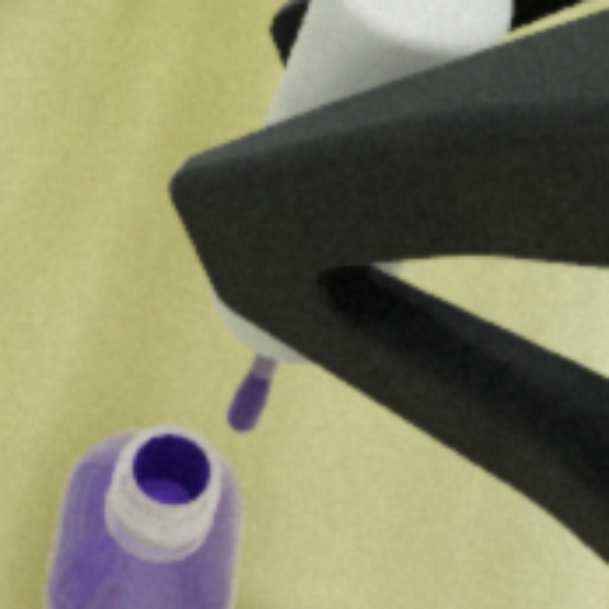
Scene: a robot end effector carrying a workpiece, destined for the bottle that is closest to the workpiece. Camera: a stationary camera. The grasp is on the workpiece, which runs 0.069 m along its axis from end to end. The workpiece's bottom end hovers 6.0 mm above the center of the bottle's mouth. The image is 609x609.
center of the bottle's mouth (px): [171, 468]
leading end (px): [240, 421]
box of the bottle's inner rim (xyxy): [133, 434, 209, 504]
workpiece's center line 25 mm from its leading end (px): [290, 304]
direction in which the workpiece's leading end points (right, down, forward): [-0.16, 0.58, 0.80]
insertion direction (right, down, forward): [-0.14, 0.58, 0.81]
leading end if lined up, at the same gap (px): [178, 446]
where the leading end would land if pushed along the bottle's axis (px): [231, 444]
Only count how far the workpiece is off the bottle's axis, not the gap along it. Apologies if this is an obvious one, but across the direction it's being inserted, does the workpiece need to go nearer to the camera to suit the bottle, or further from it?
nearer
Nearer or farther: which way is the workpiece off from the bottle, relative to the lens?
Farther
